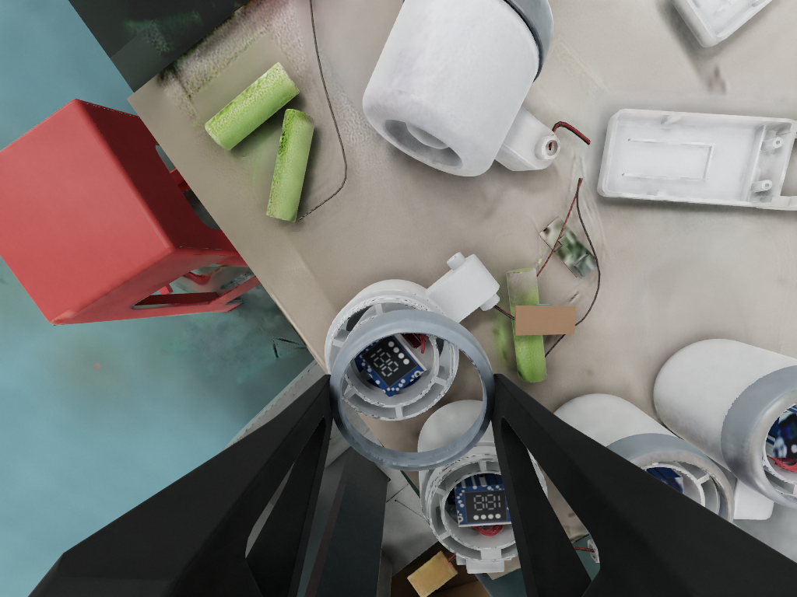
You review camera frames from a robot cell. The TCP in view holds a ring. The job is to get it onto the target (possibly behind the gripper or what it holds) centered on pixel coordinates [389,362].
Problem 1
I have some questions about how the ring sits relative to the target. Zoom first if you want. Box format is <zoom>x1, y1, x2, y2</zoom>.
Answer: <zoom>290, 230, 560, 500</zoom>
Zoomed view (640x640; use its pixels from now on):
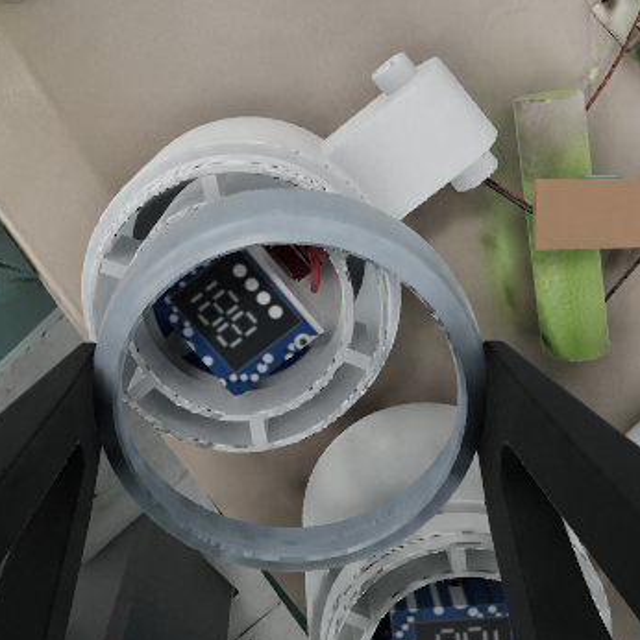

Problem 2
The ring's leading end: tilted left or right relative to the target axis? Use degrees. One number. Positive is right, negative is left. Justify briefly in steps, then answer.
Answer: Leading end at [287, 370]
10 mm back along its center line: [288, 403]
If it were straight, that would be at [287, 400]
The difference has a component of 0.8 px right
At about 6.91 px/mm, that's 0.8 / 6.91 = 0.1 mm
Its back end leans asin(0.1 / 10) = 1° that way, so its leading end points left
Answer: -1

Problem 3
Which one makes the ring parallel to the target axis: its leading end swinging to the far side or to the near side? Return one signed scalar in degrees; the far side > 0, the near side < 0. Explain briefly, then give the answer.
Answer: If it were straight, the ring would be seen about 25° from end-on
It's seen about 28° from end-on
Its back end leans 28 - 25 = 3° to the far side, so its leading end points to the near side
Answer: 3

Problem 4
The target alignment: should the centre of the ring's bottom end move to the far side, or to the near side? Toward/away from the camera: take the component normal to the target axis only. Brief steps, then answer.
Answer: Leading end at [287, 370], target at [236, 314]
Gap along the axis ≈ 9.6 mm
Pushed straight on, it lands at [287, 345]
Its miss has a component of 26.7 px to the far side
Scale that way ≈ 5.57 px/mm
Offset = 26.7 / 5.57 = 4.8 mm
Answer: Near side

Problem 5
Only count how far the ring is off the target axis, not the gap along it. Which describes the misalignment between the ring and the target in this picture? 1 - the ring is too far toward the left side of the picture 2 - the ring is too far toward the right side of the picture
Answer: 2

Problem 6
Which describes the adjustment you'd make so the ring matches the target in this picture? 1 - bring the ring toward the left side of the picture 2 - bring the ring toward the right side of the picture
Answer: 1
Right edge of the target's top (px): [389, 328]
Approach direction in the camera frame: [0.04, -0.16, 0.99]
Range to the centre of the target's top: 13.0 cm
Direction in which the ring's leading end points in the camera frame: [0.03, -0.21, 0.98]
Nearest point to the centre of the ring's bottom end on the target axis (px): [232, 336]
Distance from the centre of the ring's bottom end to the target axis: 10.3 mm
